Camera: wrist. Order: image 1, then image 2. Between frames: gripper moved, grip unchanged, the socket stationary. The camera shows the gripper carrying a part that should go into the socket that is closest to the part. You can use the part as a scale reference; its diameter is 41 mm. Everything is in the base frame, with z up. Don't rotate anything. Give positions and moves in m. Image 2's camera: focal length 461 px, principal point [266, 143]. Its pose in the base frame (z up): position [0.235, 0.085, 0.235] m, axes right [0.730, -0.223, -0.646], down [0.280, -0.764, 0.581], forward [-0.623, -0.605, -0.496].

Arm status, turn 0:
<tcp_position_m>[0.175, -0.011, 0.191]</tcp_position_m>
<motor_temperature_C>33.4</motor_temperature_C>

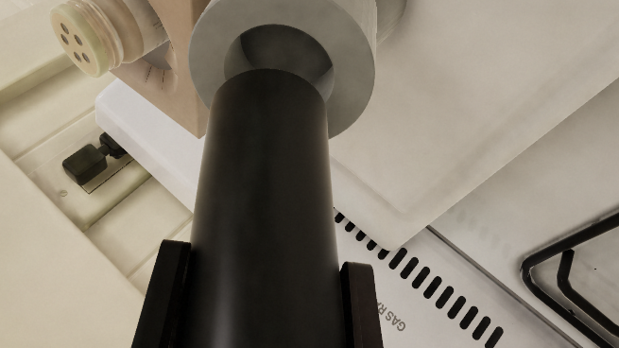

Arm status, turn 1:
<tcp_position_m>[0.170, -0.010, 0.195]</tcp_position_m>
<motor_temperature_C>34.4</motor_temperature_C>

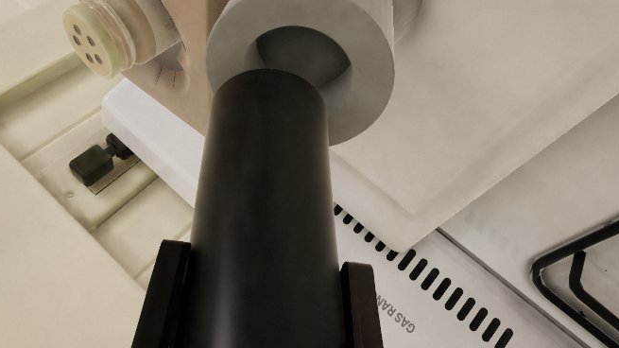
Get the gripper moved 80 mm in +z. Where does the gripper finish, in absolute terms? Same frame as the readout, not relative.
[0.170, -0.010, 0.275]
